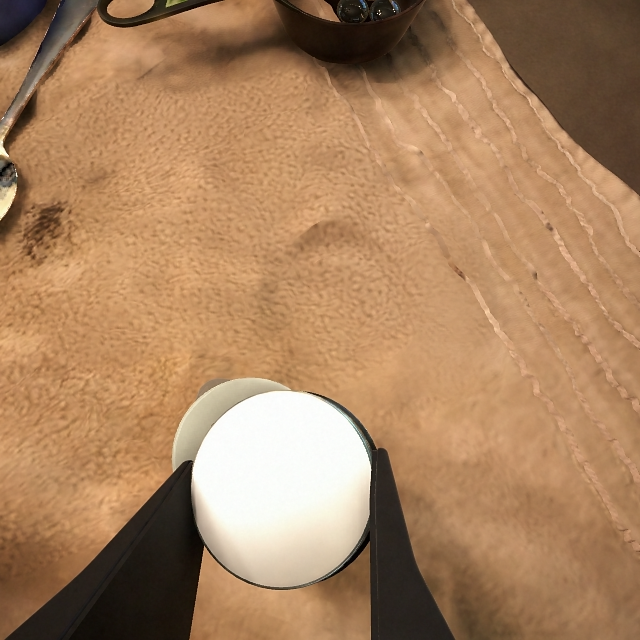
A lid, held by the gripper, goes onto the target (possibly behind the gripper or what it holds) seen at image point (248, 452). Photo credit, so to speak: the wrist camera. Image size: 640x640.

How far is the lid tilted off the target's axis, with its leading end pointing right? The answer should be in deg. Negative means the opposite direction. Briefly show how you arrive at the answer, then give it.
Leading end at [290, 484]
10 mm back along its center line: [279, 485]
If it were straight, that would be at [290, 483]
The difference has a component of 10.7 px left
At about 4.62 px/mm, that's 10.7 / 4.62 = 2.3 mm
Its back end leans asin(2.3 / 10) = 13° that way, so its leading end points right
=> 13

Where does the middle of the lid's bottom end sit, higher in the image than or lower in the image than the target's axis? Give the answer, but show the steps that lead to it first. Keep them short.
Leading end at [290, 484], target at [248, 452]
Gap along the axis ≈ 8.9 mm
Pushed straight on, it lands at [290, 484]
Its miss has a component of 32.0 px down in the image
Scale that way ≈ 4.12 px/mm
Offset = 32.0 / 4.12 = 7.8 mm
=> Lower

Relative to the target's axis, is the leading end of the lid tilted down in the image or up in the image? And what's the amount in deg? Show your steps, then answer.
Leading end at [290, 484]
10 mm back along its center line: [279, 485]
If it were straight, that would be at [290, 483]
The difference has a component of 1.5 px down in the image
At about 4.81 px/mm, that's 1.5 / 4.81 = 0.3 mm
Its back end leans asin(0.3 / 10) = 2° that way, so its leading end points up in the image
=> Up, 2°
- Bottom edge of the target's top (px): [245, 534]
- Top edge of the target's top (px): [251, 376]
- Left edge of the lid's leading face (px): [201, 483]
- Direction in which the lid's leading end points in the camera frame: [0.18, 0.26, 0.95]
